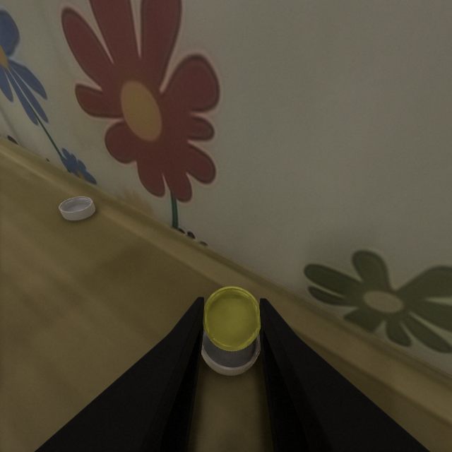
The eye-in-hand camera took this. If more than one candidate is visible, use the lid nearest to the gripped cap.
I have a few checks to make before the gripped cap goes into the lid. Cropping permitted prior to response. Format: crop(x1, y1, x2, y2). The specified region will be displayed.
crop(120, 260, 290, 430)
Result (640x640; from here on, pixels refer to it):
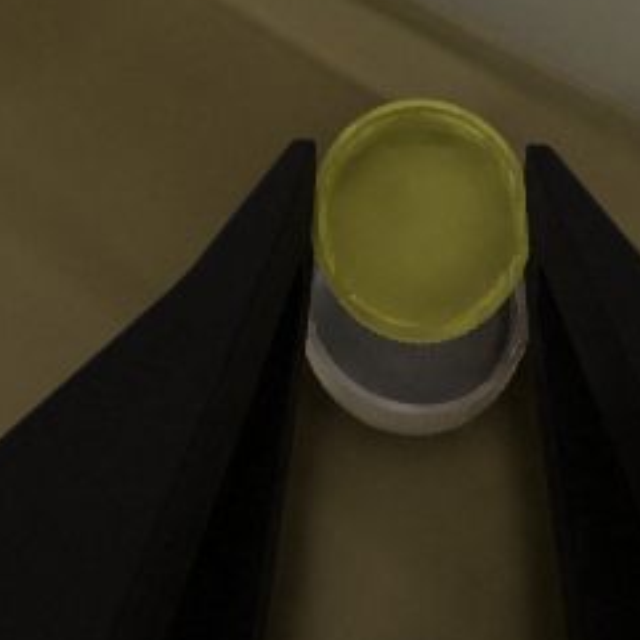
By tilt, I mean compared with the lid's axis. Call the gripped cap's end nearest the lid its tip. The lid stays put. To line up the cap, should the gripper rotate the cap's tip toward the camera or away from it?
Rotate the tip 16° toward the camera.
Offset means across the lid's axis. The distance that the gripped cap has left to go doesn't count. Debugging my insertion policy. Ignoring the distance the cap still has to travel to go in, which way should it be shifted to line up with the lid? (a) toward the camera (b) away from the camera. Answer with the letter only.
b
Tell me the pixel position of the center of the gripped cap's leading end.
(419, 225)
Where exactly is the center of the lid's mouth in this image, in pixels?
(417, 274)
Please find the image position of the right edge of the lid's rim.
(529, 304)
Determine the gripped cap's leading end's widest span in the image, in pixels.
223 px
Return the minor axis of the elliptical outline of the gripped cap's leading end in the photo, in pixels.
205 px
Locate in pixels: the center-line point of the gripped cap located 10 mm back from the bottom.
(420, 210)
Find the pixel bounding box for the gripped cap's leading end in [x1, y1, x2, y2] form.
[316, 122, 522, 345]
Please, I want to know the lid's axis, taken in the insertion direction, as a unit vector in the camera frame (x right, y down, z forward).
[-0.08, 0.77, 0.63]
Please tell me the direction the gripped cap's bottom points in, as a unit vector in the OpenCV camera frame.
[0.00, 0.58, 0.82]
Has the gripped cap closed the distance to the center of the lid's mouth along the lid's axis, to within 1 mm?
no
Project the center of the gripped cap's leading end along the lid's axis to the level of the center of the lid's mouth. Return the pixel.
(406, 295)
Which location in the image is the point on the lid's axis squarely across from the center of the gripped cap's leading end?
(431, 203)
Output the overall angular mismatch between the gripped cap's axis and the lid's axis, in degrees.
16 degrees
